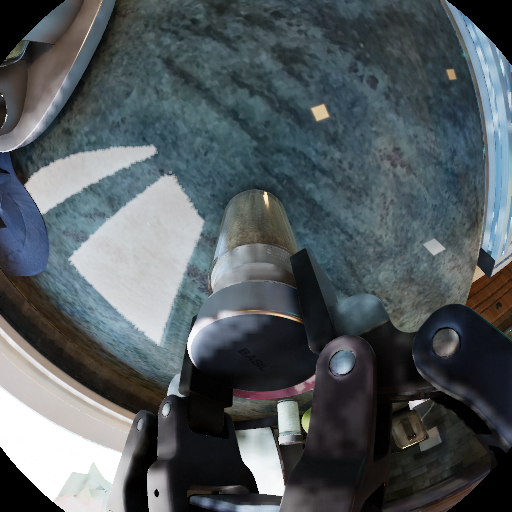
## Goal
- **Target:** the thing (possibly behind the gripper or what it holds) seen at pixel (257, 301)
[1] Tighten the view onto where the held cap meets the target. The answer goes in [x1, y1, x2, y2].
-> [180, 180, 380, 380]
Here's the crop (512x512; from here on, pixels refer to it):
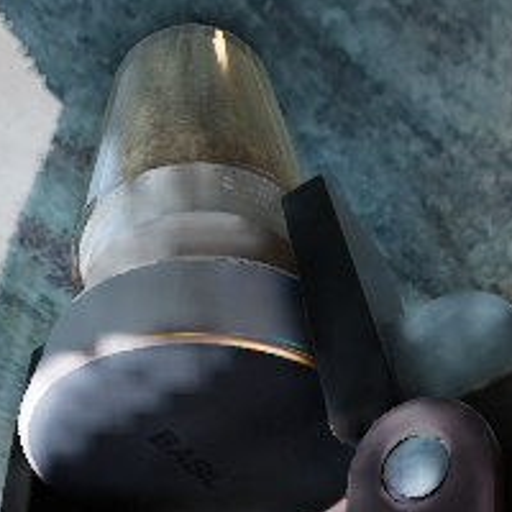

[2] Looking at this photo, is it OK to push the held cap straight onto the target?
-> Not yet. Tilt the held cap's back end 2° right and 6° away from the camera, pivoting on its leading end. Then slide it straight on.

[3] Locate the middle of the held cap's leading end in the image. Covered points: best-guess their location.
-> [204, 384]

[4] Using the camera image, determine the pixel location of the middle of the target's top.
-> [199, 310]

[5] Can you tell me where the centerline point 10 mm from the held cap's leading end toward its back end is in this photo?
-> [203, 440]

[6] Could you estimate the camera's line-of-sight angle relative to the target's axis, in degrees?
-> 46

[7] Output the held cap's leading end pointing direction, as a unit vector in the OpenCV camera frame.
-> [0.03, -0.47, 0.88]
